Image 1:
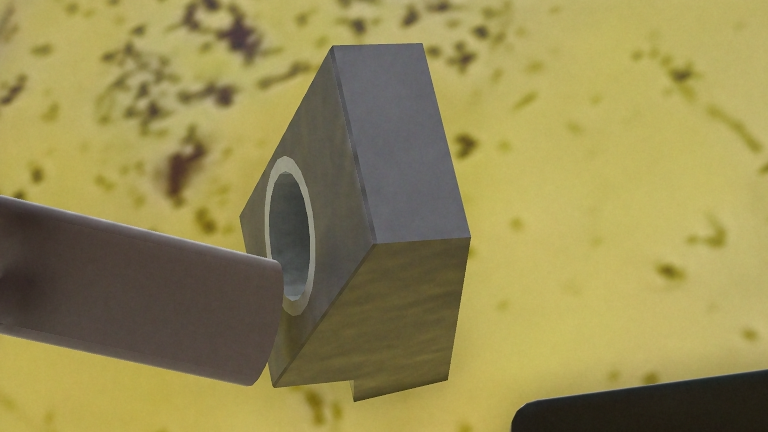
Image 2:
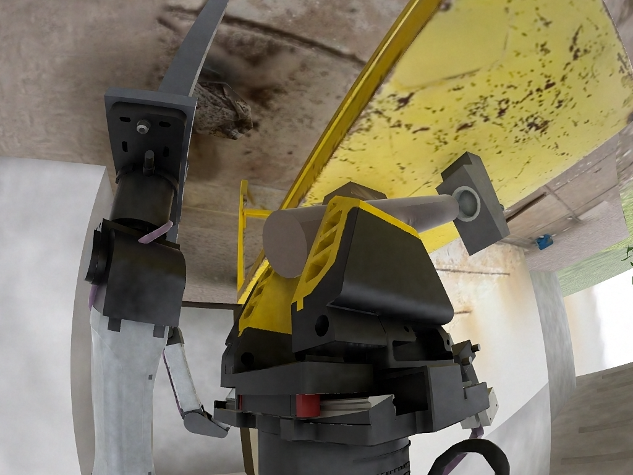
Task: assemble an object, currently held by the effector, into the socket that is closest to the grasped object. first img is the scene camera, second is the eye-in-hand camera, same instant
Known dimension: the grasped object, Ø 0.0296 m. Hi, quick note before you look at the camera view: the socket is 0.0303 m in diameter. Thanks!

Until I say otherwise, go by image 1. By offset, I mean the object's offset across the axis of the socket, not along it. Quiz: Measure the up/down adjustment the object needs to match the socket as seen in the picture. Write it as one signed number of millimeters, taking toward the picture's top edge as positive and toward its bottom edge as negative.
+19.8 mm
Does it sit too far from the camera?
No.
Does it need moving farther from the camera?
Yes.
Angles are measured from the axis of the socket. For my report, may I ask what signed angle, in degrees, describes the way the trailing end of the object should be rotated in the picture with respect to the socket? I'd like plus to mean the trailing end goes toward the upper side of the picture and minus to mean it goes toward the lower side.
-17°
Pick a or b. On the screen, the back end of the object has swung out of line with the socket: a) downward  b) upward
b
